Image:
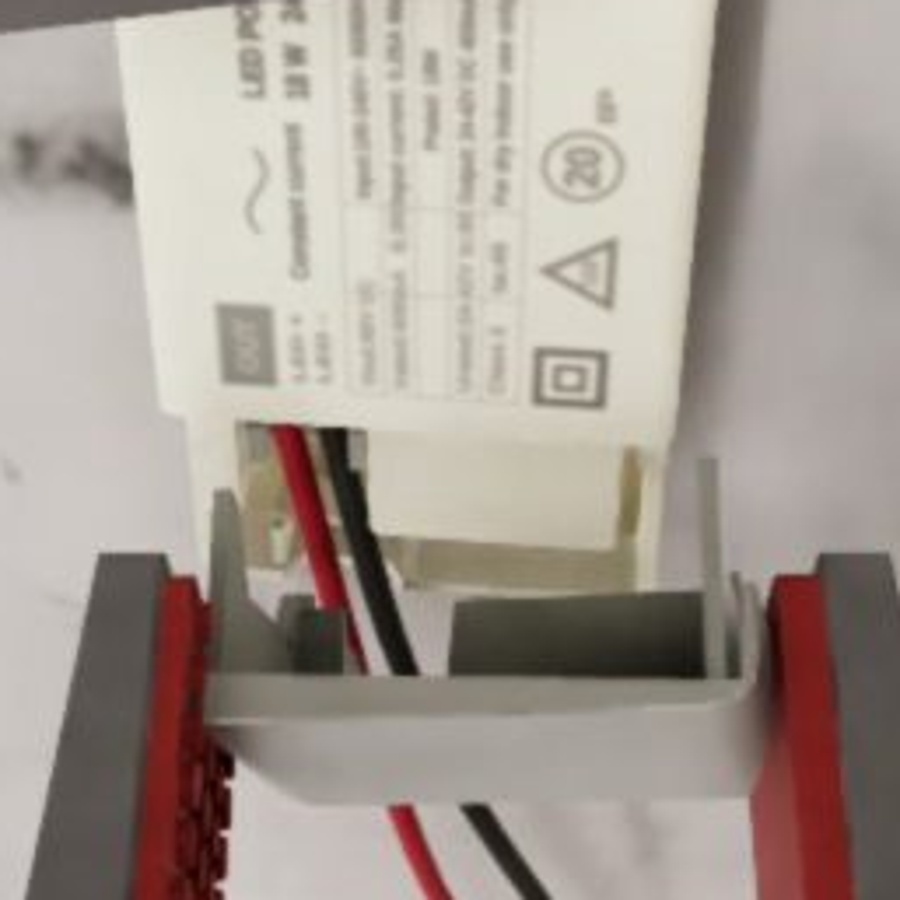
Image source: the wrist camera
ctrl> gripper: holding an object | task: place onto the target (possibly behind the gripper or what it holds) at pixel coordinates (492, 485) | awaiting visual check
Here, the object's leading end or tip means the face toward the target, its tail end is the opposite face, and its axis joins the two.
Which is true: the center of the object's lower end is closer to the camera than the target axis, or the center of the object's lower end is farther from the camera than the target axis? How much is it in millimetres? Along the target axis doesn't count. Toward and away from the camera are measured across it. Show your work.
Leading end at x=488, y=529, target at x=492, y=485
Gap along the axis ≈ 8.8 mm
Pushed straight on, it lands at x=497, y=453
Its miss has a component of 32.9 px closer to the camera
Scale that way ≈ 9.72 px/mm
Offset = 32.9 / 9.72 = 3.4 mm
Final answer: 3.4 mm closer
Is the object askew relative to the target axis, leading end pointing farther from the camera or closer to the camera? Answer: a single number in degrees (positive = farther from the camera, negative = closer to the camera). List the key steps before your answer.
If it were straight, the object would be seen about 42° from end-on
It's seen about 69° from end-on
Its tail end leans 69 - 42 = 27° farther from the camera, so its leading end points closer to the camera
Final answer: -27
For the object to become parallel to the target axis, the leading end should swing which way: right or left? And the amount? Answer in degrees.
6° right
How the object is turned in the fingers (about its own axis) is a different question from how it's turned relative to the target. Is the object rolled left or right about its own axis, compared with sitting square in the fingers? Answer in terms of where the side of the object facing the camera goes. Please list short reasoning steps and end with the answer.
Across its leading end, its midline runs from x=260, y=542 to x=731, y=515
Square in the fingers, that would run from x=250, y=525 to x=731, y=533
So it's rolled about 12° left
Final answer: left
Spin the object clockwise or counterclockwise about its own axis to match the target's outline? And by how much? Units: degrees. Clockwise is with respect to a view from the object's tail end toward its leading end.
11° clockwise
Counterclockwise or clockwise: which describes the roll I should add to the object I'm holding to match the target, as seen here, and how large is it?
Clockwise, 11°.
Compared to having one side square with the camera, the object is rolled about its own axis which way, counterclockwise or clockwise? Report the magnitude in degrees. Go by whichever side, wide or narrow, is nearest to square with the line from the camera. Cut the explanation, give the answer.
12° counterclockwise
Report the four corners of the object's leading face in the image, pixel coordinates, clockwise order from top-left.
x=213, y=488, x=716, y=456, x=745, y=566, x=301, y=588
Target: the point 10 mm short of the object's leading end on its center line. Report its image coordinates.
x=486, y=659
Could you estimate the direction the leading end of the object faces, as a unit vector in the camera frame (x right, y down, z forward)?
[0.04, -0.90, 0.43]
